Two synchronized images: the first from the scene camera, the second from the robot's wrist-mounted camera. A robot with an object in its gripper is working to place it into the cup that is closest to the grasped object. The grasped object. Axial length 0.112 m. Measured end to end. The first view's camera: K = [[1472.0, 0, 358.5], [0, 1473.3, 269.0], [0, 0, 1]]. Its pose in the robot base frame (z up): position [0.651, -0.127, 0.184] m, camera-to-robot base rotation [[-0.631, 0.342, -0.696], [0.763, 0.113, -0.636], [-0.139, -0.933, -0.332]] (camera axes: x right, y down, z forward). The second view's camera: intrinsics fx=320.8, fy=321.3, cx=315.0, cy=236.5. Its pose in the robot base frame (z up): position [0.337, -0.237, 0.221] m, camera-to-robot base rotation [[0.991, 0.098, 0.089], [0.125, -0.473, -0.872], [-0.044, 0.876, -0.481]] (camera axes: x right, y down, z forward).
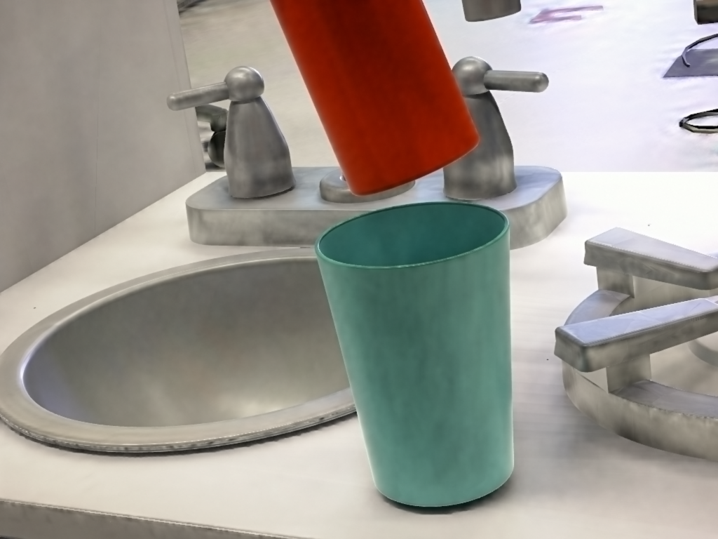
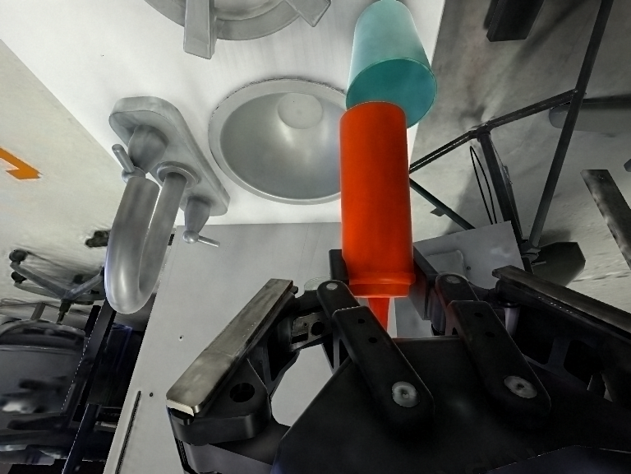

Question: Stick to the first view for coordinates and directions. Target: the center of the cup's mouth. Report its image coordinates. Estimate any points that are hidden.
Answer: [411, 232]
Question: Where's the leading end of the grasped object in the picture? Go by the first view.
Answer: [416, 168]
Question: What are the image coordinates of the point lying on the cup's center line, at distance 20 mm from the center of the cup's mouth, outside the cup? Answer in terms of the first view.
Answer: [400, 155]
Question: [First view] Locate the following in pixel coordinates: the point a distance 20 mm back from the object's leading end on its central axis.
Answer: [385, 95]
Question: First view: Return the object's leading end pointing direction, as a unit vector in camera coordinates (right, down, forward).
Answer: [0.39, 0.90, 0.19]
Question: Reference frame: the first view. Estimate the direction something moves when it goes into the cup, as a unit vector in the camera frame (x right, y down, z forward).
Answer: [0.14, 0.93, 0.33]
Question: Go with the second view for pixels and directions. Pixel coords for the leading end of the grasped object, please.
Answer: [371, 120]
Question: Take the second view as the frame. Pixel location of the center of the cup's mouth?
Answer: [390, 100]
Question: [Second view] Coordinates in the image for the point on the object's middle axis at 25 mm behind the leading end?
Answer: [373, 163]
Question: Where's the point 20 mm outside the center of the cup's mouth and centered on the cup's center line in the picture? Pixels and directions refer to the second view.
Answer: [392, 126]
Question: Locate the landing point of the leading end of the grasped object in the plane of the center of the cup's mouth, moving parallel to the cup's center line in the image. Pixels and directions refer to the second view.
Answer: [371, 103]
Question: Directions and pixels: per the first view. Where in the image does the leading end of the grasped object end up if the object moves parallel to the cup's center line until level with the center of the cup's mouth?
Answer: [423, 218]
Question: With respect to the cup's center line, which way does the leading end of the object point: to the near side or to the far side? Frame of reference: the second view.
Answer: Near side
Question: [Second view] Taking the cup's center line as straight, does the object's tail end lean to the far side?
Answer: Yes
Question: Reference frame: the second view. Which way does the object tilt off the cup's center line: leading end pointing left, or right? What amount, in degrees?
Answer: Right, 2°
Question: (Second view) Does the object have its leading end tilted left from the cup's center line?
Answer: No
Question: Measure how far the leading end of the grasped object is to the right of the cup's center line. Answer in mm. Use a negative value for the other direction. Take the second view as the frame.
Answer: -10
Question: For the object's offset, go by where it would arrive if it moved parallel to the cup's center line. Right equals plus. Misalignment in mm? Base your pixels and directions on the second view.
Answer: -10 mm
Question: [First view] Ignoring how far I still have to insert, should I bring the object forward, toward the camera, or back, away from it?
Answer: I should bring it forward.
